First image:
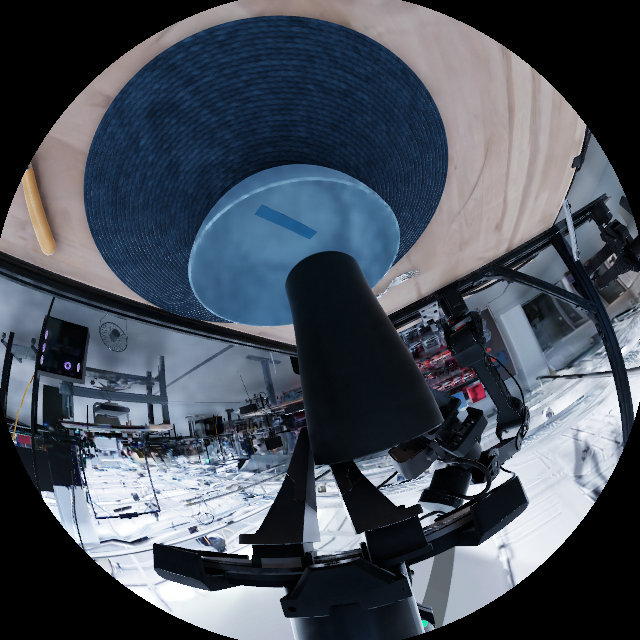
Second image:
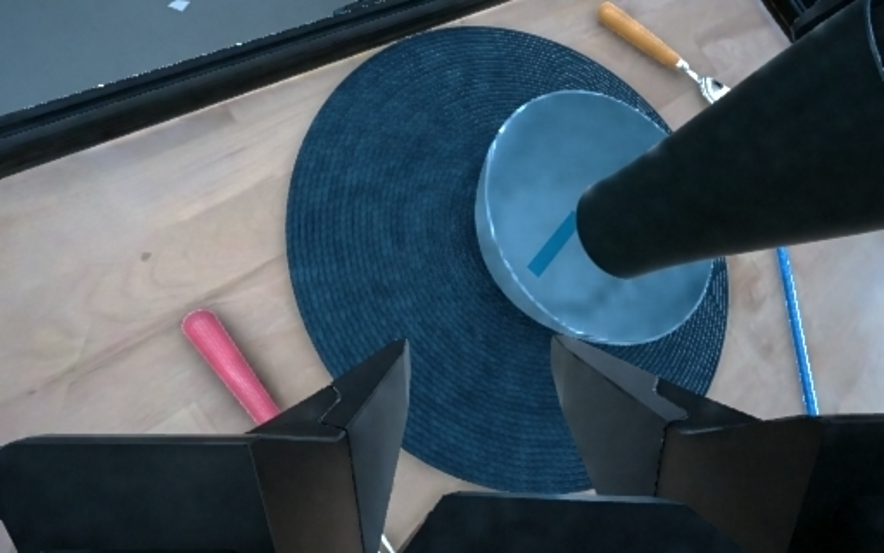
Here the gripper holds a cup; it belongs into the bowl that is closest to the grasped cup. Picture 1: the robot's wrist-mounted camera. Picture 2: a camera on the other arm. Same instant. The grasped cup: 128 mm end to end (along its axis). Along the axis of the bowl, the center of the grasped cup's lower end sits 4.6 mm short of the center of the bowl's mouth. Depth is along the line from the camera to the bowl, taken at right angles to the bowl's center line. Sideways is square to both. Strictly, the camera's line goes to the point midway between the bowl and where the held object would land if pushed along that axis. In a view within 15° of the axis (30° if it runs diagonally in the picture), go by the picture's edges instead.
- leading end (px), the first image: (322, 278)
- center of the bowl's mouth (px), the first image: (300, 275)
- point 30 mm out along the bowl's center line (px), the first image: (310, 308)
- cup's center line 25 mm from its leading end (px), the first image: (331, 303)
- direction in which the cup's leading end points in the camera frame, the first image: [-0.25, -0.81, 0.52]
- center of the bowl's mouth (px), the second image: (609, 208)
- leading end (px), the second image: (612, 231)
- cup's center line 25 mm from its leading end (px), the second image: (648, 215)
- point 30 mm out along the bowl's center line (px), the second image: (646, 187)
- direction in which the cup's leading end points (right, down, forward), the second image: [-0.40, 0.23, 0.89]
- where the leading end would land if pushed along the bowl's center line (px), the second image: (607, 233)
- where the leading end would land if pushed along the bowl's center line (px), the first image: (321, 274)
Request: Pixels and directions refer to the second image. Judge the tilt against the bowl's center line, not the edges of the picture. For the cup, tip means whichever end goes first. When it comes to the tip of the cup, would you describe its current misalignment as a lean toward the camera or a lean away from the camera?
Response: Toward
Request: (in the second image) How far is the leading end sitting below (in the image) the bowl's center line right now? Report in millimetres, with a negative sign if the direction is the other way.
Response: 13.4
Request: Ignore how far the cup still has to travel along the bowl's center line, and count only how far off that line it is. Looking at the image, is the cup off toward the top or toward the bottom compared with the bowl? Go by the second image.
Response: It's off toward the bottom of the image.
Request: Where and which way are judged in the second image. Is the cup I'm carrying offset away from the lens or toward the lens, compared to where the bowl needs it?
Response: It's offset toward the lens.
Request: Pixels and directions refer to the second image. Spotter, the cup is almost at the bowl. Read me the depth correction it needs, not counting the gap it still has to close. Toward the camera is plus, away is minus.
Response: -11.1 mm
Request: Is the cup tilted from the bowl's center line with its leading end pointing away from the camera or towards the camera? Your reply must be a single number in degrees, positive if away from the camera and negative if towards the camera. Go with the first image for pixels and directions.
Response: 7
